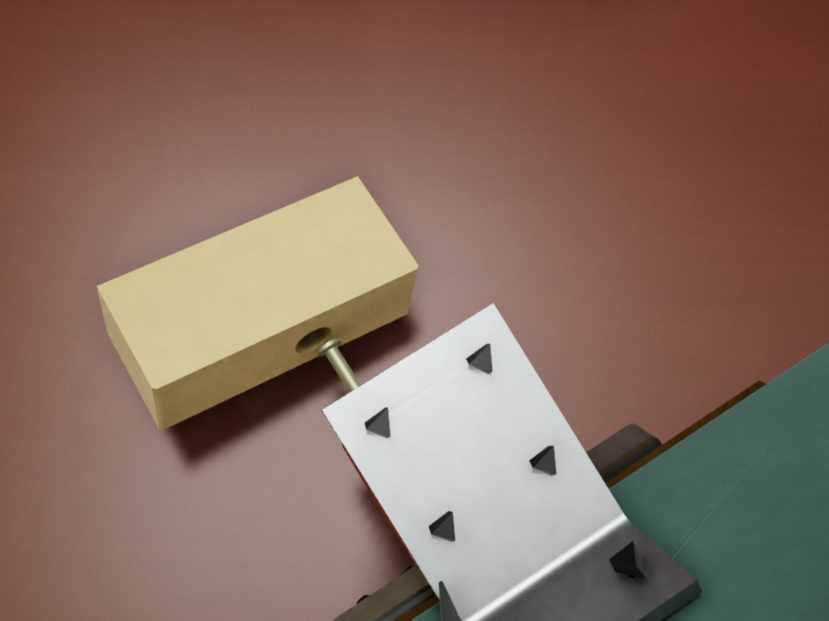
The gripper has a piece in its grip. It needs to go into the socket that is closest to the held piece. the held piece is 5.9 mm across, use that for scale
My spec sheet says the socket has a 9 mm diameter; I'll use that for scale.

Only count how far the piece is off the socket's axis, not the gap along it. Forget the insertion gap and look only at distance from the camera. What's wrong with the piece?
Too far from the camera.
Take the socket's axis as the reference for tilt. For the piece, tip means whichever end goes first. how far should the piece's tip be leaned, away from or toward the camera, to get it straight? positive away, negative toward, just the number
+11.1°
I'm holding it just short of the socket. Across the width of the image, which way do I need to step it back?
To the left.
